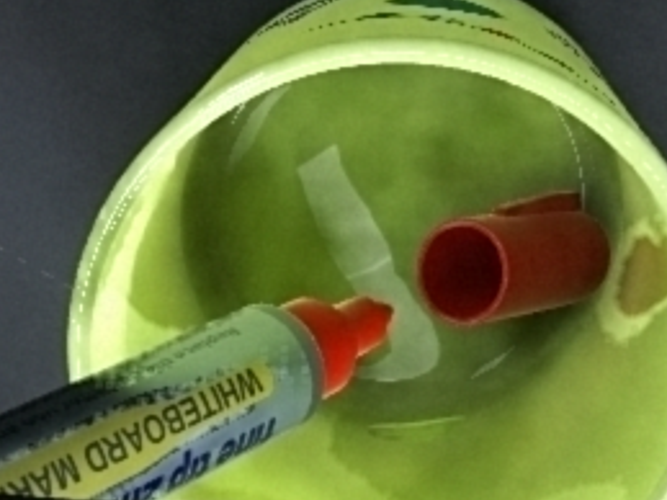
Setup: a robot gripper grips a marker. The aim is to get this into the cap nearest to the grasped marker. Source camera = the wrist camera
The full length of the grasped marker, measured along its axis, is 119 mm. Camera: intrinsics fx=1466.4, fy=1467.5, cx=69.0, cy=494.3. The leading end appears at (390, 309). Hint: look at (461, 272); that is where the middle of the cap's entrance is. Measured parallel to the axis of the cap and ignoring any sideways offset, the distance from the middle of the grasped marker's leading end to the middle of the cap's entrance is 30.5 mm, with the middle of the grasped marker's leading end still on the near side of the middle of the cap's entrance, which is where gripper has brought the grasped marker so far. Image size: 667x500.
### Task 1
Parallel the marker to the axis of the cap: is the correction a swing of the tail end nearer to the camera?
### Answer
Yes
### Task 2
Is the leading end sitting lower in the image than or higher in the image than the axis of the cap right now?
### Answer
Lower
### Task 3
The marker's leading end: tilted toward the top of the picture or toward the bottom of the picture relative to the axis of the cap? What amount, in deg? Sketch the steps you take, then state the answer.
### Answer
Leading end at (390, 309)
50 mm back along its center line: (158, 421)
If it were straight, that would be at (152, 350)
The difference has a component of 70.9 px toward the bottom of the picture
At about 7.89 px/mm, that's 70.9 / 7.89 = 9.0 mm
Its tail end leans asin(9.0 / 50) = 10° that way, so its leading end points toward the top of the picture
=> 10° up
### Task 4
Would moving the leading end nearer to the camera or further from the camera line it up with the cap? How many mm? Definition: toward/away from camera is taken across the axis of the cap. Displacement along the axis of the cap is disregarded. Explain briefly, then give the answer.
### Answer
Leading end at (390, 309), cap at (461, 272)
Gap along the axis ≈ 30.5 mm
Pushed straight in, it lands at (504, 289)
Its miss has a component of 40.4 px nearer to the camera
Scale that way ≈ 5.36 px/mm
Offset = 40.4 / 5.36 = 7.5 mm
=> 7.5 mm further
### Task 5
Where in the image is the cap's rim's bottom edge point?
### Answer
(467, 318)
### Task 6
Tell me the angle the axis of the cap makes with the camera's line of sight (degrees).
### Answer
34
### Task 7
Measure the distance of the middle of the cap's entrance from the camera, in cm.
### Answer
25.3 cm
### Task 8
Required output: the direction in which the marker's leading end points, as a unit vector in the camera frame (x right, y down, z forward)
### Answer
[0.72, -0.36, 0.59]
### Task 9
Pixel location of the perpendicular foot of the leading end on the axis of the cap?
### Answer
(346, 290)
